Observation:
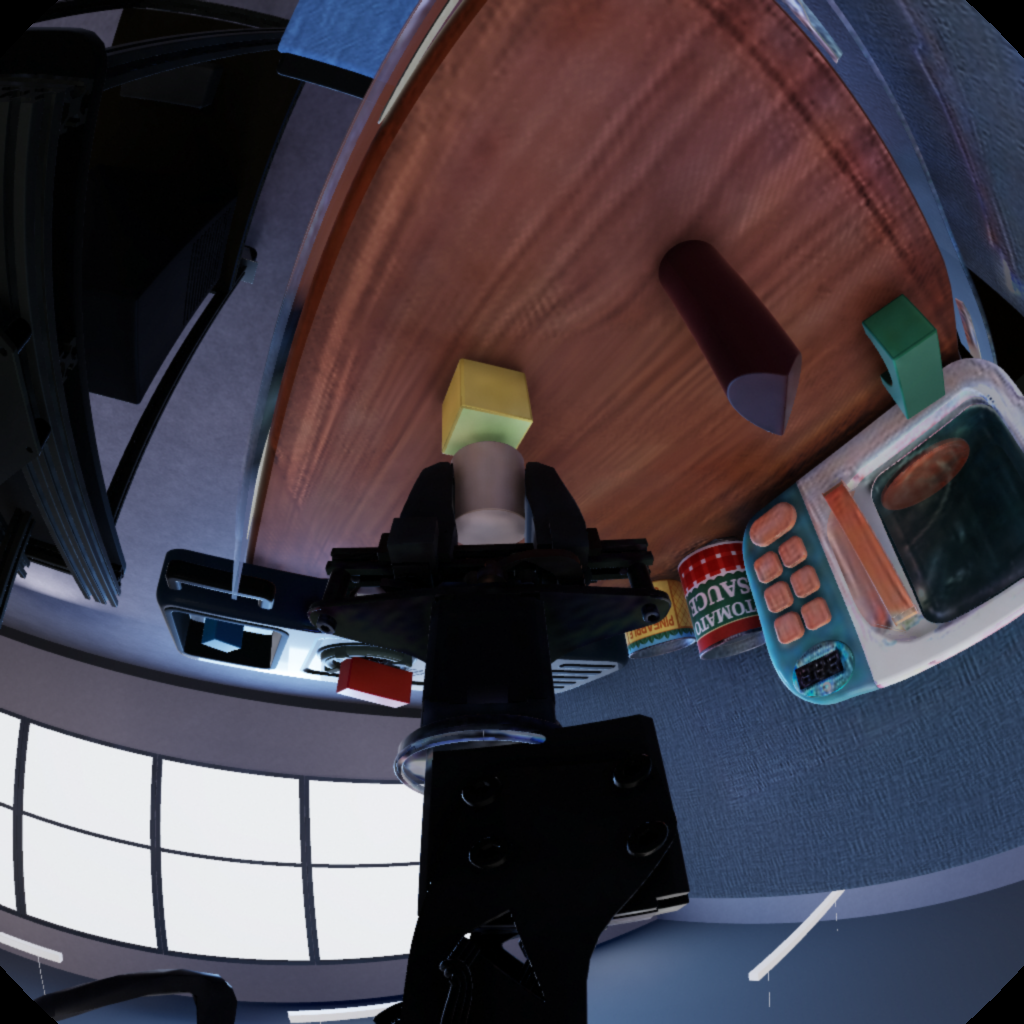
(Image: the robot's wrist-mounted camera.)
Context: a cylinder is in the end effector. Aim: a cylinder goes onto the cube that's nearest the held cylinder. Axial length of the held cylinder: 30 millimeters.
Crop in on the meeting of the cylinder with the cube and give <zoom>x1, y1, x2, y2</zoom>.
<zoom>400, 390, 600, 590</zoom>
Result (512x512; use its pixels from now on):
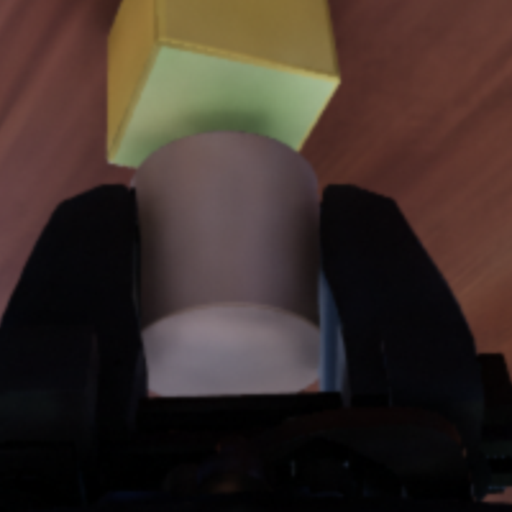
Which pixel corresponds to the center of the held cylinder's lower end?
[223, 190]
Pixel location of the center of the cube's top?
[220, 123]
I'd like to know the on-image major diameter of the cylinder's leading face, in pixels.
187 px
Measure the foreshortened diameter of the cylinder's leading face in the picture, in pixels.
115 px
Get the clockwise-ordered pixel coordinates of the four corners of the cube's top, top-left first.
[156, 39], [345, 79], [275, 195], [104, 165]
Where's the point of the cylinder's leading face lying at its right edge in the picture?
[317, 186]
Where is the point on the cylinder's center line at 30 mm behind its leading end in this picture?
[229, 359]
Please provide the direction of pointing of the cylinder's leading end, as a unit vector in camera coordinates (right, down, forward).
[-0.05, -0.85, 0.53]
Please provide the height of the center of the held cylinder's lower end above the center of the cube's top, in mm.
11 mm
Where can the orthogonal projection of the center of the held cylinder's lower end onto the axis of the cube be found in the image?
[224, 175]
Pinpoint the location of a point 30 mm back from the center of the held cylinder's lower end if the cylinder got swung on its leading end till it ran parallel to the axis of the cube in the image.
[236, 357]
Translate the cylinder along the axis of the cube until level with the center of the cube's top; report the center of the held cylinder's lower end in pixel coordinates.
[220, 138]
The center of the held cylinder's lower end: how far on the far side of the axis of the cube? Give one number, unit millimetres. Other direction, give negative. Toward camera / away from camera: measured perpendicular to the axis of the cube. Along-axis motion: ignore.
4
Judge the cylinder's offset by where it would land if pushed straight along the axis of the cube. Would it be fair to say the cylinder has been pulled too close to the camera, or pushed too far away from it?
pushed
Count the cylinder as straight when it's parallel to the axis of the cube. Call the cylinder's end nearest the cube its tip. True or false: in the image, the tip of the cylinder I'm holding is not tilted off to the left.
True
